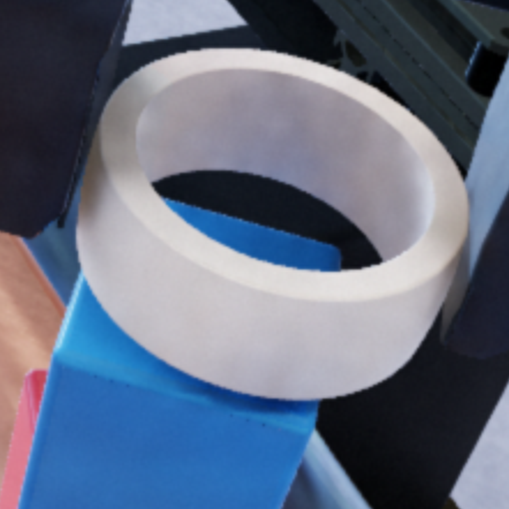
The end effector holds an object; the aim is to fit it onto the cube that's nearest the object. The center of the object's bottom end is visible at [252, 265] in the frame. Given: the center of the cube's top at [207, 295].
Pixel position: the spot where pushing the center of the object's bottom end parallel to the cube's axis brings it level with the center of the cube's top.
[246, 282]

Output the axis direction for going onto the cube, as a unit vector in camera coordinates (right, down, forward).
[-0.17, 0.72, 0.67]

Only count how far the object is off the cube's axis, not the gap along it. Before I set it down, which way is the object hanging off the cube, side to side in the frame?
Right

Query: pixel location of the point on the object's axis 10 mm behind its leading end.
[273, 197]

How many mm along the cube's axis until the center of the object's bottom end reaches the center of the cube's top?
3 mm

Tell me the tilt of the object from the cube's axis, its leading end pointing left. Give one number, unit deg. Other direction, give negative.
-1

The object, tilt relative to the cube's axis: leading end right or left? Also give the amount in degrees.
1° right

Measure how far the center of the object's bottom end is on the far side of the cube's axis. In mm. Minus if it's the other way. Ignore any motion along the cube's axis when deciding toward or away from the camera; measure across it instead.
4

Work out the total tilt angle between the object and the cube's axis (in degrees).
1
